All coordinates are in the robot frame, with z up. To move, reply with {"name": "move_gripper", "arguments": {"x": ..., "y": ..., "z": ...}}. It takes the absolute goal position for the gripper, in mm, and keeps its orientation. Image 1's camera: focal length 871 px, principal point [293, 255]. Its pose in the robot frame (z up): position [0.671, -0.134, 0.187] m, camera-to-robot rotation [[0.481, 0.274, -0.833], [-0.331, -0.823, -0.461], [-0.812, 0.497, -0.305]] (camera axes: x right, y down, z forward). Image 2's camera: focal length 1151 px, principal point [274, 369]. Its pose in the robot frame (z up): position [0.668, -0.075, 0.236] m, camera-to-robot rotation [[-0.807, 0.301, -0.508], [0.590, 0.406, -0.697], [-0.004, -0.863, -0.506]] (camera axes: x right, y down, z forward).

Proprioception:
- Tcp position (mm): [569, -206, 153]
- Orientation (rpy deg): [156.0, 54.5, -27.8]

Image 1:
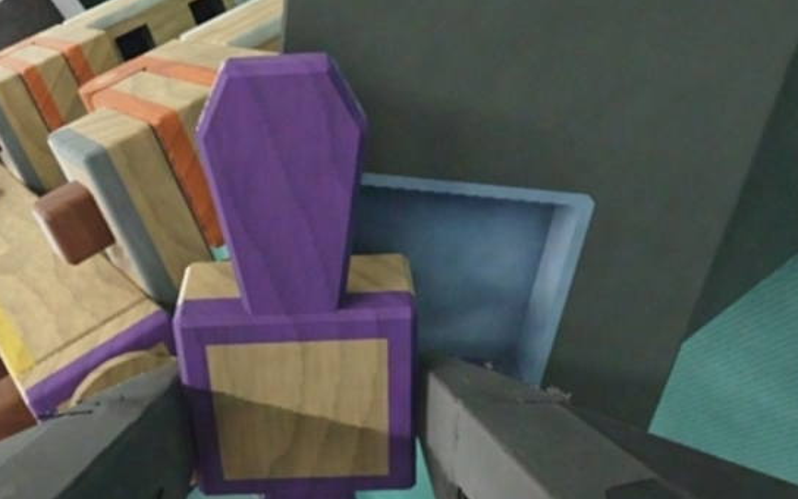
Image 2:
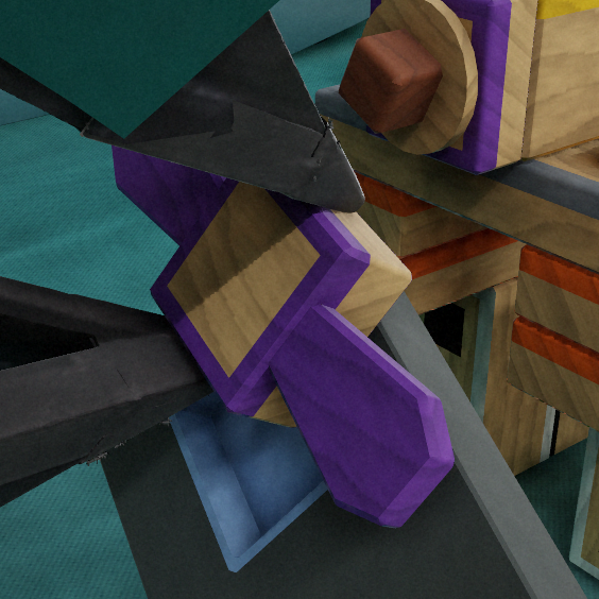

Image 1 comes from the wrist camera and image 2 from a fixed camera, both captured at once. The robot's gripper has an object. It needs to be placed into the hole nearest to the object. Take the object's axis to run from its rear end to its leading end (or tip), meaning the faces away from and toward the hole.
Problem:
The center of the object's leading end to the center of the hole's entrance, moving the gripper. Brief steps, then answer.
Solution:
Now at [569, -206, 153]
Move by [9, 0, -20]
x: 569 + 9 = 578
y: -206 + 0 = -206
z: 153 - 20 = 133
Answer: {"name": "move_gripper", "arguments": {"x": 578, "y": -206, "z": 133}}
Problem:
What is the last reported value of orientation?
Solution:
[156.0, 54.5, -27.8]
